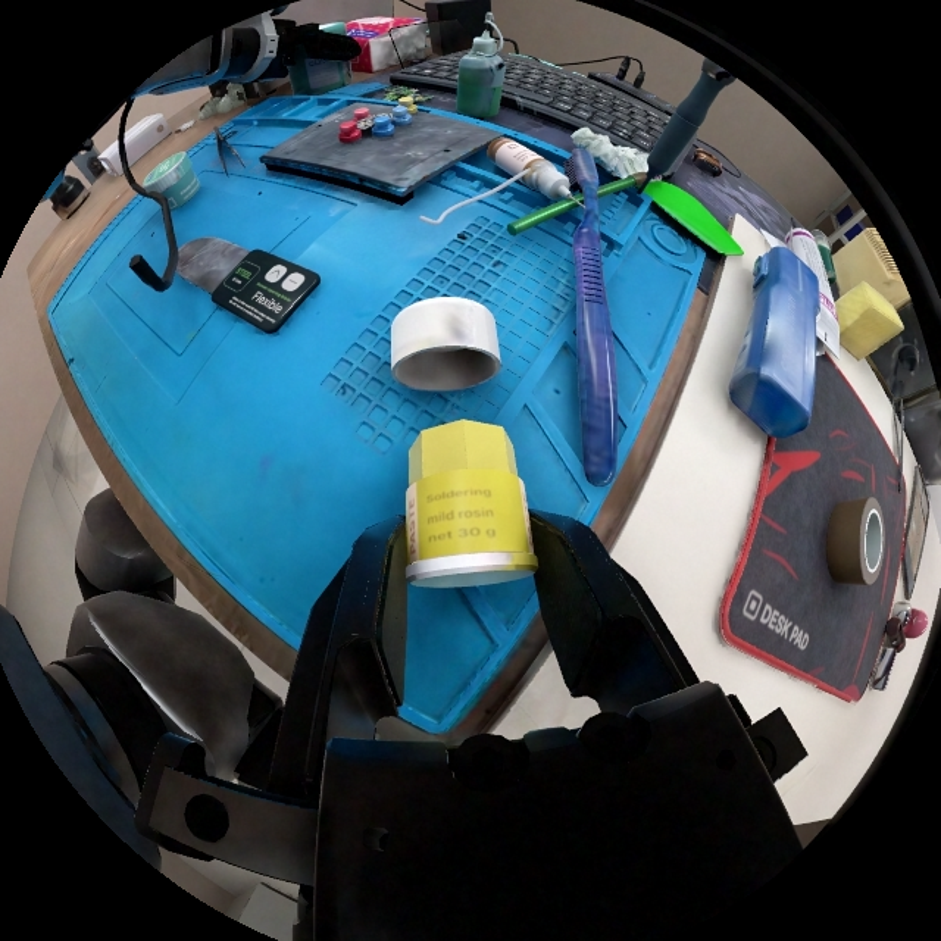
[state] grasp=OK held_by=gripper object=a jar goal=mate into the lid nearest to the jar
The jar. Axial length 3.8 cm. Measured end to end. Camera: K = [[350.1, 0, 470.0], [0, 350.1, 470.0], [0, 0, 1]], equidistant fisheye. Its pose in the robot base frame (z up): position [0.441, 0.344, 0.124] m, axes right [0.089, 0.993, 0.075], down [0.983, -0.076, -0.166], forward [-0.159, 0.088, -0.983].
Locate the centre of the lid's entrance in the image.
(446, 371)

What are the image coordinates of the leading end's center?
(461, 447)

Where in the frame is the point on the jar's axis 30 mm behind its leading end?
(470, 549)

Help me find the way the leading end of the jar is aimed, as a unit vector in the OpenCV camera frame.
[-0.09, -0.91, 0.41]

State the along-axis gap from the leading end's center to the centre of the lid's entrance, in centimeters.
2.52 cm

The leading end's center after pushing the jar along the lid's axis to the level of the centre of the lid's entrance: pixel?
(454, 369)

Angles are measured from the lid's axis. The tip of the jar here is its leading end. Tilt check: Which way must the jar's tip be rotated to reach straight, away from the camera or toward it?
The tip must be rotated 16° toward the camera.

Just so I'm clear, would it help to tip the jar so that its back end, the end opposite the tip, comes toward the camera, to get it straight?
No

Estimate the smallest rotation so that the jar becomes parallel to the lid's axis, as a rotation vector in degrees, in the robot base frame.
[0, 16, 1]

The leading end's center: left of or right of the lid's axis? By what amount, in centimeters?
right, 0.27 cm

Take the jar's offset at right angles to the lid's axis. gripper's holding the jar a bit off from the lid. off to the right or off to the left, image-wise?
to the right

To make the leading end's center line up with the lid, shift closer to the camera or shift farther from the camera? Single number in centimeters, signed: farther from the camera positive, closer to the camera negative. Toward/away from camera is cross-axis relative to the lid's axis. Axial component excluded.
0.15

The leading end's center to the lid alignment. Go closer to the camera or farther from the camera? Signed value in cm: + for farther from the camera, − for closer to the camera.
0.15

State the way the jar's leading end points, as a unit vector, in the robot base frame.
[-0.97, 0.02, -0.26]

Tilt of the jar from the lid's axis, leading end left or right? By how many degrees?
0 deg

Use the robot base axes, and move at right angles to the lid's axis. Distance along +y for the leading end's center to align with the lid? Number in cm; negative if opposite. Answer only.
-0.26

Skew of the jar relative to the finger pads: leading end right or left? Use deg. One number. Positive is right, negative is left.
-1

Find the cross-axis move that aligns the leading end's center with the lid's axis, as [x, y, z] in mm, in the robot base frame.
[0.0, -2.6, -1.6]
